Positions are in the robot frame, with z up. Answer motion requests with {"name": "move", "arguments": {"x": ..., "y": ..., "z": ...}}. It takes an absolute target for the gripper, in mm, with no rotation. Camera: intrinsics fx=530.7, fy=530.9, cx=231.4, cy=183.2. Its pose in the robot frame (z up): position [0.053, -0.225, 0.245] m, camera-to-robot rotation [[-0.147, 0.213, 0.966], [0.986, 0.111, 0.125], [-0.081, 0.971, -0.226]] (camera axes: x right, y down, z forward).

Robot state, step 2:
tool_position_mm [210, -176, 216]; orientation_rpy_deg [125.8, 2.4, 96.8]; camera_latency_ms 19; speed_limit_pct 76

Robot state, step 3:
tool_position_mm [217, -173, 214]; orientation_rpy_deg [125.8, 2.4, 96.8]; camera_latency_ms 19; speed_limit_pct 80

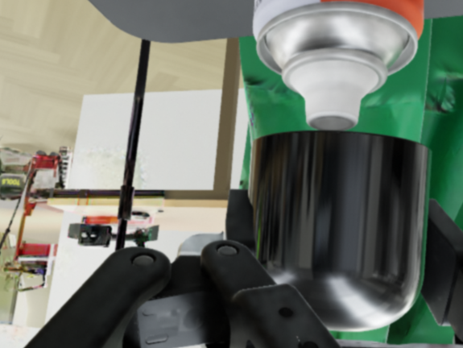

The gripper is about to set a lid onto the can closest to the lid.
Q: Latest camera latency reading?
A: 19 ms

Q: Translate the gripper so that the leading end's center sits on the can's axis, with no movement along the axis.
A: {"name": "move", "arguments": {"x": 216, "y": -176, "z": 214}}
